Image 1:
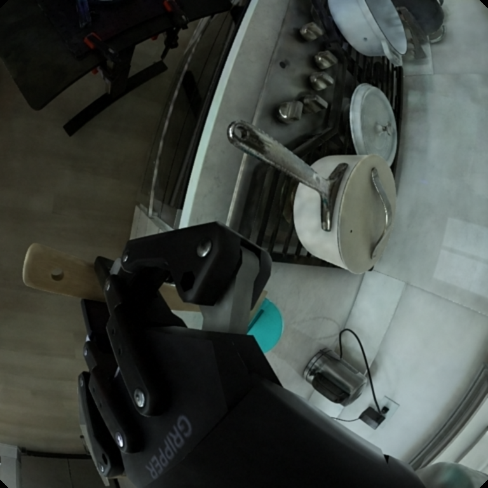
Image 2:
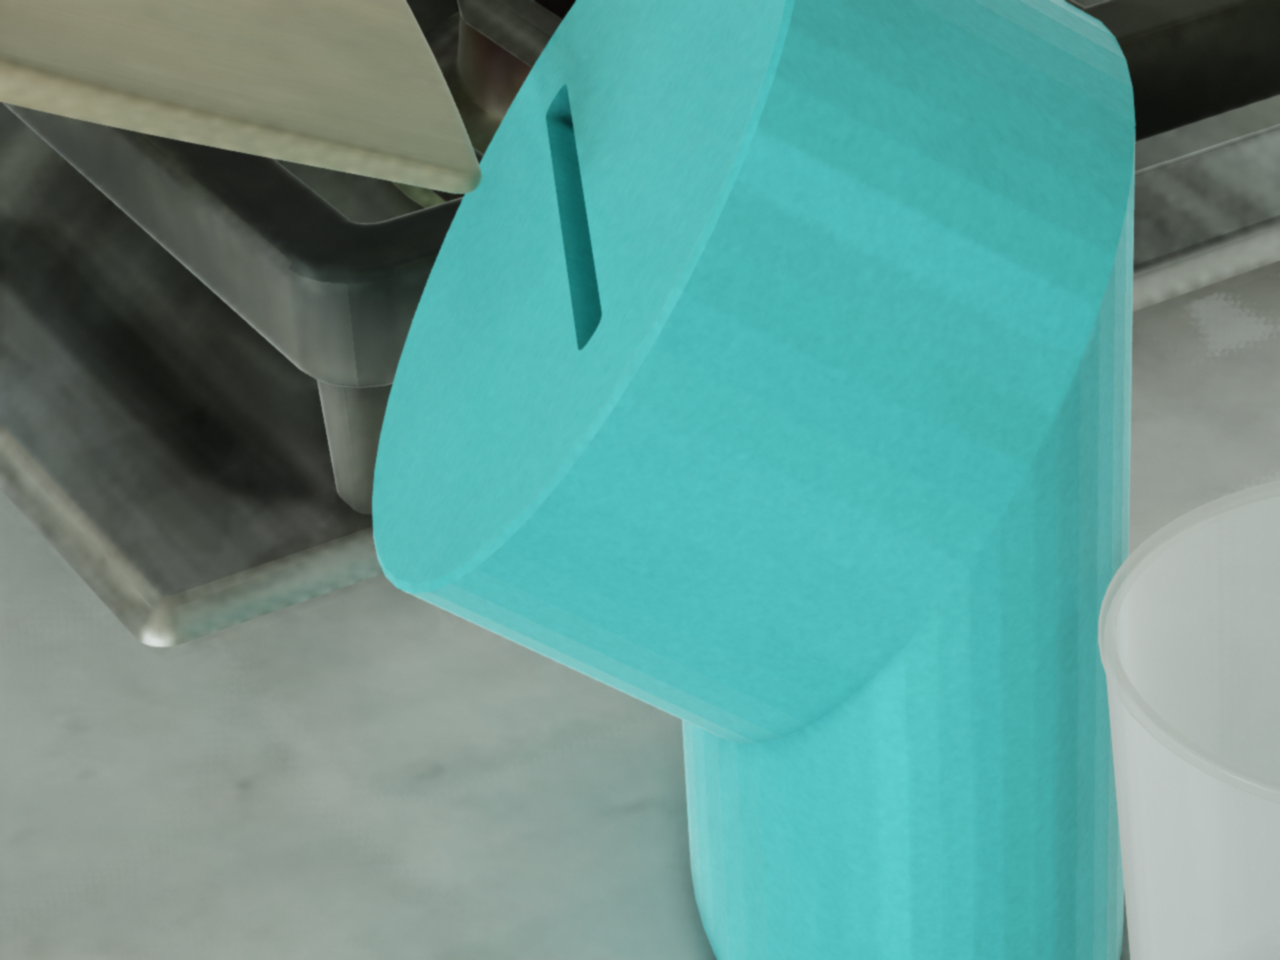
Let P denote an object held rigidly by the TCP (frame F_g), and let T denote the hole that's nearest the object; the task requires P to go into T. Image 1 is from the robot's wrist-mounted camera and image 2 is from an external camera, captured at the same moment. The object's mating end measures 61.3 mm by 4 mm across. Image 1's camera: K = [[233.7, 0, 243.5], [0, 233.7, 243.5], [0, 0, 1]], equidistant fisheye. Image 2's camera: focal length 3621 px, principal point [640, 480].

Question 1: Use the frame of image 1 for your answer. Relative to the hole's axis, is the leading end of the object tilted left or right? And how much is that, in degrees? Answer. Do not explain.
15° right
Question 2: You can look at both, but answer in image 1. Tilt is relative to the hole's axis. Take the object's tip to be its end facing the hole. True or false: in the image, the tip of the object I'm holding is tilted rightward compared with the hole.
True
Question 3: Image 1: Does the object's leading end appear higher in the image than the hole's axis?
yes
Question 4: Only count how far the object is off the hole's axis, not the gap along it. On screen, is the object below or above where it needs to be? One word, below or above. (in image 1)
above
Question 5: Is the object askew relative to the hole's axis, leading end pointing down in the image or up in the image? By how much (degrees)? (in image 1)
1° down
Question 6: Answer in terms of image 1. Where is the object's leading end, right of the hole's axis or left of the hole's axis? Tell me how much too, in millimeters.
13 mm right
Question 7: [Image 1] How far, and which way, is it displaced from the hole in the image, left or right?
13 mm right
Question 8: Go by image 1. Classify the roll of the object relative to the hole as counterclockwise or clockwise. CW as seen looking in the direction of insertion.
counterclockwise
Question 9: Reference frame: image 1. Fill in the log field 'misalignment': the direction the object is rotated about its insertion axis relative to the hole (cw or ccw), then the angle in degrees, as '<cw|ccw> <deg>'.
ccw 4
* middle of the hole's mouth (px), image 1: [250, 325]
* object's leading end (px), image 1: [258, 308]
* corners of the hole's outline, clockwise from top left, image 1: [261, 308], [264, 310], [240, 342], [237, 340]
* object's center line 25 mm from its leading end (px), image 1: [250, 307]
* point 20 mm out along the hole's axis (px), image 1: [248, 326]
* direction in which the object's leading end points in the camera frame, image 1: [0.46, 0.28, 0.84]
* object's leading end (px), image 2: [444, 87]
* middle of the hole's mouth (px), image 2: [572, 209]
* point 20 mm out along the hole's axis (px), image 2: [421, 132]
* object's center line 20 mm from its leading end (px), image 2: [287, 53]
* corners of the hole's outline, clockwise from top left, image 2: [566, 79], [602, 319], [579, 355], [545, 112]
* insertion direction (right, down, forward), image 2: [0.85, 0.41, 0.33]
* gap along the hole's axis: 13 mm
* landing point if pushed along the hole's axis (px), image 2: [536, 134]
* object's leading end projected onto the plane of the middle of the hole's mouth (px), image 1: [259, 308]
